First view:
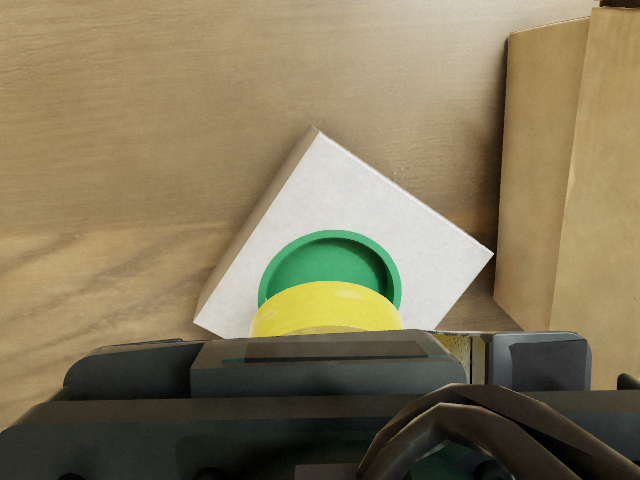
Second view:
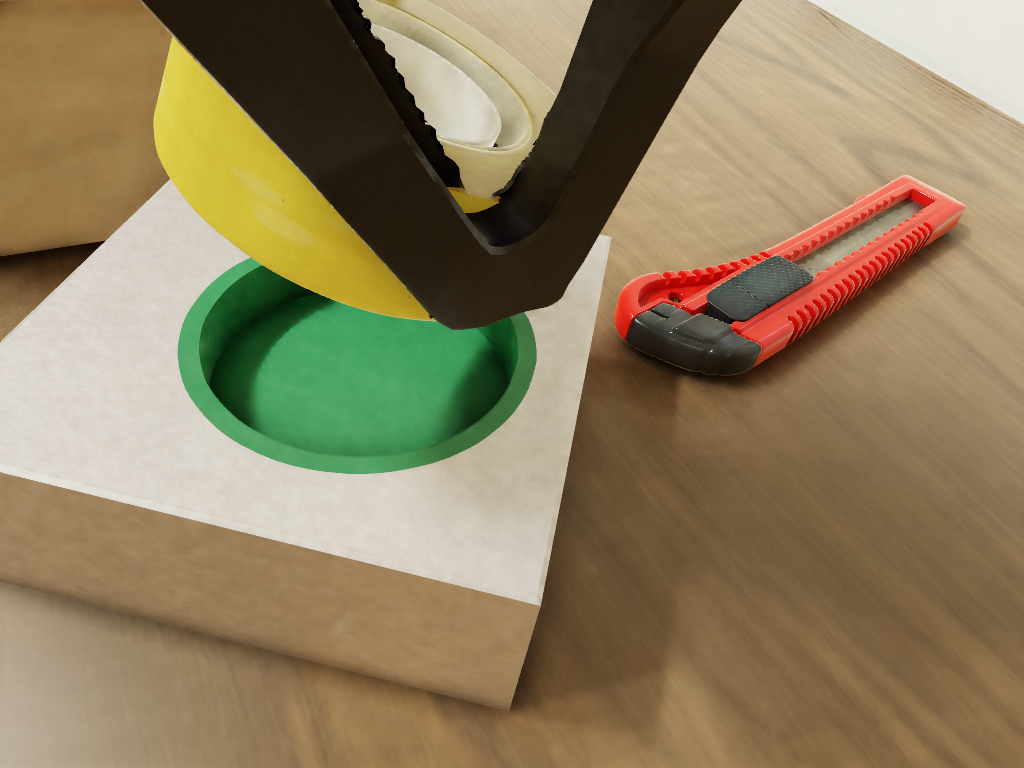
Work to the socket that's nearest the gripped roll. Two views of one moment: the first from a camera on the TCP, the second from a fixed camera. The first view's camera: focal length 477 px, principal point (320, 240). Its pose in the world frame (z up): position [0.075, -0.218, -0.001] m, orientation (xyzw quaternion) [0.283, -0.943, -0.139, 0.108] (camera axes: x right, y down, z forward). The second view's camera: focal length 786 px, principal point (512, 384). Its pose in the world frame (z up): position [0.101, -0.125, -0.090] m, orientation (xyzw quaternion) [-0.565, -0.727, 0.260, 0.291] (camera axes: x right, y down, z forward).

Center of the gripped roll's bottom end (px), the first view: (326, 334)
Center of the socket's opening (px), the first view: (331, 298)
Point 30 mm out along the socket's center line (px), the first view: (342, 333)
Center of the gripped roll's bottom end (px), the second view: (359, 186)
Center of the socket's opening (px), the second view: (363, 335)
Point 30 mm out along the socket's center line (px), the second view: (363, 187)
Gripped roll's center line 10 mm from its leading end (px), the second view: (386, 126)
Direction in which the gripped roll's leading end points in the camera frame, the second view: [-0.47, 0.66, 0.58]
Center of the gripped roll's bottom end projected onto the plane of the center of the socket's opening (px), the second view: (360, 363)
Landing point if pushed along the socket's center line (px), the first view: (315, 293)

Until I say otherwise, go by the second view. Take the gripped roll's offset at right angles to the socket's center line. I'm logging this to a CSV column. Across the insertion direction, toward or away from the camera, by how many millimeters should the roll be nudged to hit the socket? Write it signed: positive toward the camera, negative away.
-7

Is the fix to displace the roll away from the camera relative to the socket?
Yes

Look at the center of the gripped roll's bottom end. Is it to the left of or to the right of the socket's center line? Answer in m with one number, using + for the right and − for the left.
-0.001

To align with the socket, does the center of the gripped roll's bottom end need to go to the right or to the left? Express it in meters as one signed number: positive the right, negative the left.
+0.001

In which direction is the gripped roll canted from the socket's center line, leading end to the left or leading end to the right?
Left

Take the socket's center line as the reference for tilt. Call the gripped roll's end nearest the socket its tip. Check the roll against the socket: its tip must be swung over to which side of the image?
Right
